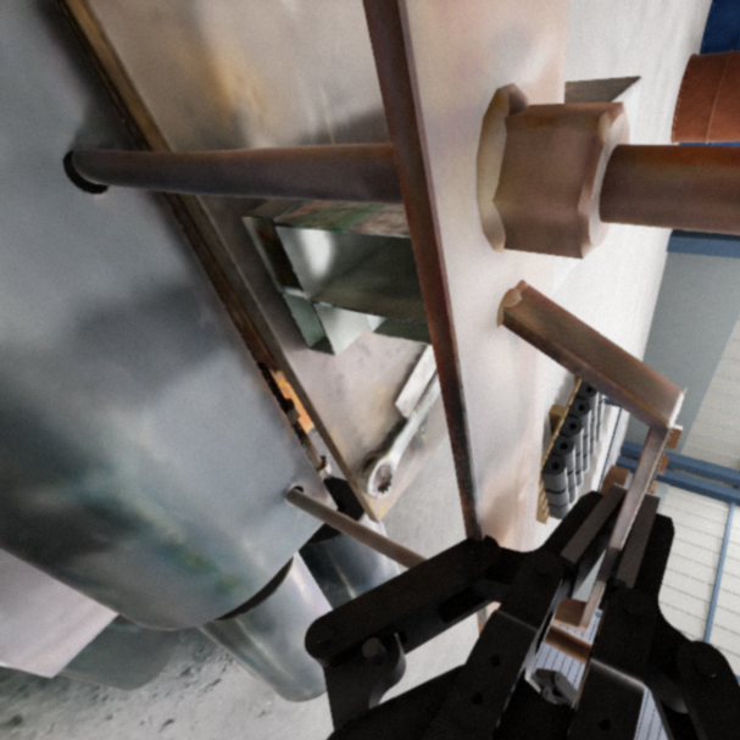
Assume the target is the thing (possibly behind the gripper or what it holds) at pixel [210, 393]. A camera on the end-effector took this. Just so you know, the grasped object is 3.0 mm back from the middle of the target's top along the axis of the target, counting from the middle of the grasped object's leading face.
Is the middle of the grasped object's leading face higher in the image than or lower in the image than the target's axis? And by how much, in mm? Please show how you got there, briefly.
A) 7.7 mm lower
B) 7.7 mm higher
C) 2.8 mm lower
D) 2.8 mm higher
Leading end at (219,381), target at (210,393)
Gap along the axis ≈ 3.0 mm
Pushed straight on, it lands at (216,380)
Its miss has a component of 14.0 px up in the image
Scale that way ≈ 1.82 px/mm
Offset = 14.0 / 1.82 = 7.7 mm
Answer: B
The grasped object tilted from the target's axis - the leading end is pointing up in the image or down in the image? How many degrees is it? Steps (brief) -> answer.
Leading end at (219,381)
50 mm back along its center line: (281,405)
If it were straight, that would be at (281,404)
The difference has a component of 1.8 px down in the image
At about 2.01 px/mm, that's 1.8 / 2.01 = 0.9 mm
Its rear end leans asin(0.9 / 50) = 1° that way, so its leading end points up in the image
Answer: up, 1 deg
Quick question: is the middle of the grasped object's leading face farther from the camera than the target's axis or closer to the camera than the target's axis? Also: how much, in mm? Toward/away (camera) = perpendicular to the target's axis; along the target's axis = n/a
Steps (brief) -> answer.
Leading end at (219,381), target at (210,393)
Gap along the axis ≈ 3.0 mm
Pushed straight on, it lands at (216,380)
Its miss has a component of 0.8 px farther from the camera
Scale that way ≈ 1.84 px/mm
Offset = 0.8 / 1.84 = 0.4 mm
Answer: farther, 0.4 mm
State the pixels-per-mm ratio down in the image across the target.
1.8
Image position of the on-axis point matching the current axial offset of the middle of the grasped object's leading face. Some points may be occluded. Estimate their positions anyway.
(213,394)
